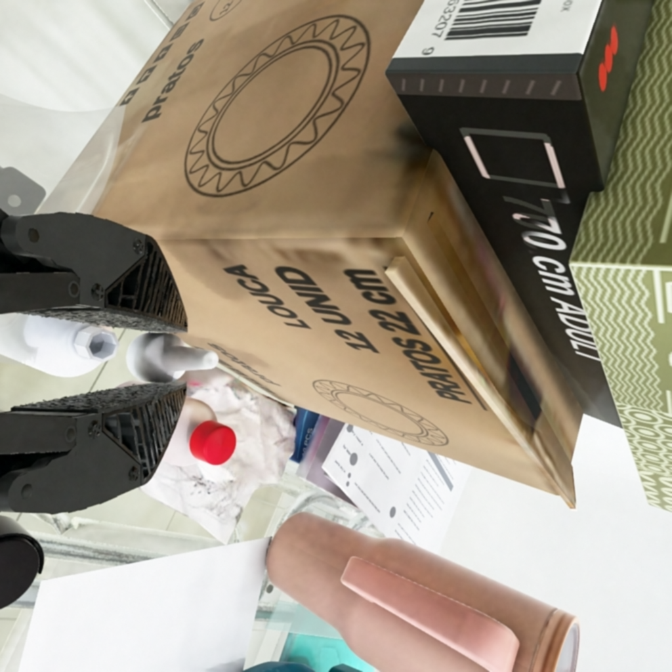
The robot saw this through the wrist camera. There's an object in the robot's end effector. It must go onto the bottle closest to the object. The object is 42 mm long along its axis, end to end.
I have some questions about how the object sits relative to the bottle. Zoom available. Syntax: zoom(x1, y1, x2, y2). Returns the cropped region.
zoom(50, 240, 240, 430)
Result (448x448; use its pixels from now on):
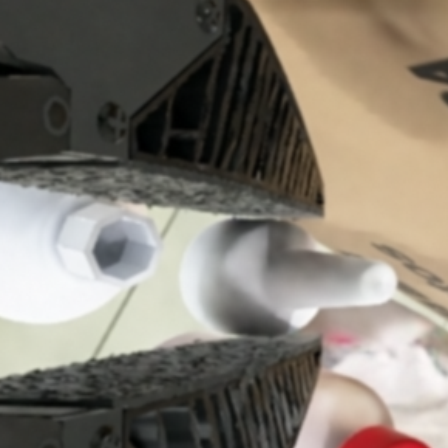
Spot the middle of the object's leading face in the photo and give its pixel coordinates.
(233, 276)
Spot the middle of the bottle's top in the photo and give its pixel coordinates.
(124, 249)
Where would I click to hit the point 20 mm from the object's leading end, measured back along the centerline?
(298, 278)
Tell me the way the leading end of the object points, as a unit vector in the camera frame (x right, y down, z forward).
[-0.75, 0.01, 0.66]
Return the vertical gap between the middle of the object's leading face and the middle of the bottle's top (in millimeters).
33.9
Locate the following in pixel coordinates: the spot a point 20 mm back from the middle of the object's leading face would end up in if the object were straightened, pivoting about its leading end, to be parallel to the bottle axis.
(301, 294)
